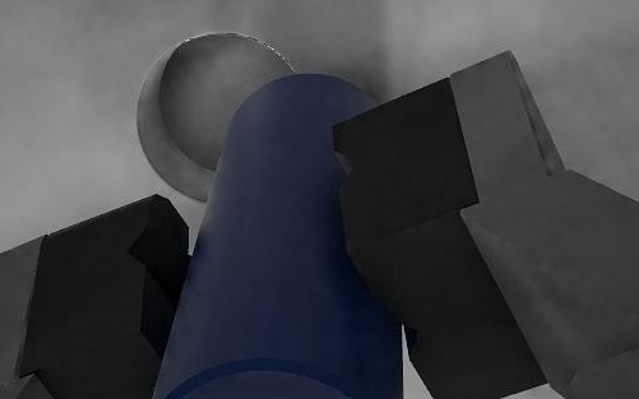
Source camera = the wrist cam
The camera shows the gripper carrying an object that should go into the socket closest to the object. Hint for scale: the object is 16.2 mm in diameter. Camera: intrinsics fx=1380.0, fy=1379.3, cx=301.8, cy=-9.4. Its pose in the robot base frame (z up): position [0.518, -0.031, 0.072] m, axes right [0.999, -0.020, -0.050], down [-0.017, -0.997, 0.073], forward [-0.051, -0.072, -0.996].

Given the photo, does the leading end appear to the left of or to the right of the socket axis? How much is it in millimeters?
9 mm right

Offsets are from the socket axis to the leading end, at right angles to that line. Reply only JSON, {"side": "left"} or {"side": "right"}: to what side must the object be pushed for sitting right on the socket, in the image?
{"side": "left"}
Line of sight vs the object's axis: 24°

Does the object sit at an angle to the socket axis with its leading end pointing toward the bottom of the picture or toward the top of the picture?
Up

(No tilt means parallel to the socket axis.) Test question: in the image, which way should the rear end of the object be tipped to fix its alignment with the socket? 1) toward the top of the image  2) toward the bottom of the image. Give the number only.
1
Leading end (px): [311, 152]

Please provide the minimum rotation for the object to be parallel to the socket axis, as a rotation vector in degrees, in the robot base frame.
[-13, 1, 0]
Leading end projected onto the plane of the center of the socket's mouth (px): [313, 142]

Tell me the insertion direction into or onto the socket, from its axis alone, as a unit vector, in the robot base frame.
[0.00, 0.00, -1.00]
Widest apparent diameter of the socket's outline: 172 px
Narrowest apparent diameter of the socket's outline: 168 px

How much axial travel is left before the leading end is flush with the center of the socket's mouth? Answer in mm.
Can't tell exactly from nearly end-on: probably 0 to 8 mm. A side view would settle it.
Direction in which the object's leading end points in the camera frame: [0.06, -0.29, 0.95]

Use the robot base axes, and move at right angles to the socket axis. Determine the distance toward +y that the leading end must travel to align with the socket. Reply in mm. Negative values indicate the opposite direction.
2
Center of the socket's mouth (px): [222, 119]

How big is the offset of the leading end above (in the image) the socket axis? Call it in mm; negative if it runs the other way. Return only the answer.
-2

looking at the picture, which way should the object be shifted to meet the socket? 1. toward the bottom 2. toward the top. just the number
2
